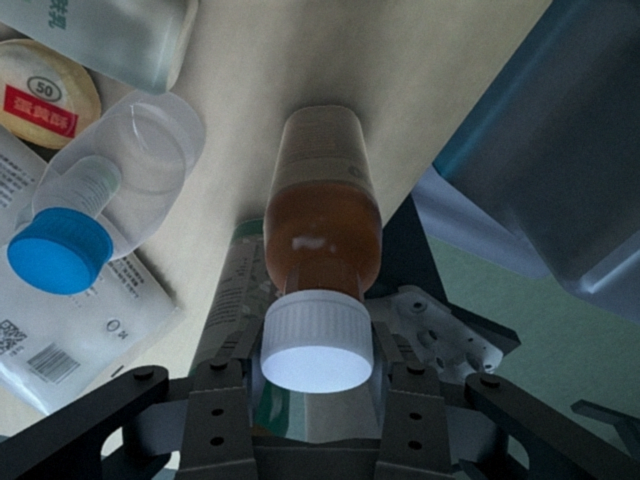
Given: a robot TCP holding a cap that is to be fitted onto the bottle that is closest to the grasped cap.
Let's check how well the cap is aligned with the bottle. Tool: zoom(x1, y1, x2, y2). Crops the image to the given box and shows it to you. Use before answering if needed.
zoom(220, 230, 390, 400)
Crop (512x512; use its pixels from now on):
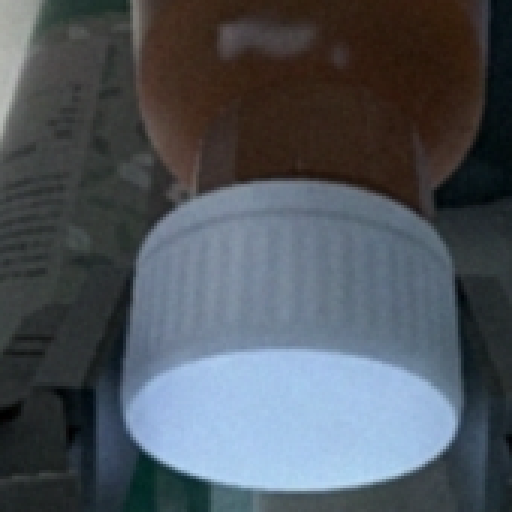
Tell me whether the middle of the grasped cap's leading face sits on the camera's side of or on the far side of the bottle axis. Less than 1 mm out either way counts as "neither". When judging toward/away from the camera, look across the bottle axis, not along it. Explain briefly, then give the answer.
Leading end at [294, 264], bottle at [310, 260]
Gap along the axis ≈ 5.7 mm
Pushed straight on, it lands at [295, 230]
Its miss has a component of 29.3 px towards the camera
Scale that way ≈ 5.28 px/mm
Offset = 29.3 / 5.28 = 5.5 mm
Answer: camera's side
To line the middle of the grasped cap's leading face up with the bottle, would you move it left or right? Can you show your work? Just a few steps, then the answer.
Leading end at [294, 264], bottle at [310, 260]
Gap along the axis ≈ 5.7 mm
Pushed straight on, it lands at [295, 230]
Its miss has a component of 15.9 px left
Scale that way ≈ 7.76 px/mm
Offset = 15.9 / 7.76 = 2.0 mm
Answer: right
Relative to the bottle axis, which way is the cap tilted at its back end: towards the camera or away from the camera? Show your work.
Leading end at [294, 264]
20 mm back along its center line: [291, 420]
If it were straight, that would be at [292, 404]
The difference has a component of 18.7 px away from the camera
At about 5.35 px/mm, that's 18.7 / 5.35 = 3.5 mm
Its back end leans asin(3.5 / 20) = 10° that way, so its leading end points towards the camera
Answer: away
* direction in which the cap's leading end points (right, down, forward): [0.01, -0.74, 0.67]
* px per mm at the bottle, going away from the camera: 5.2
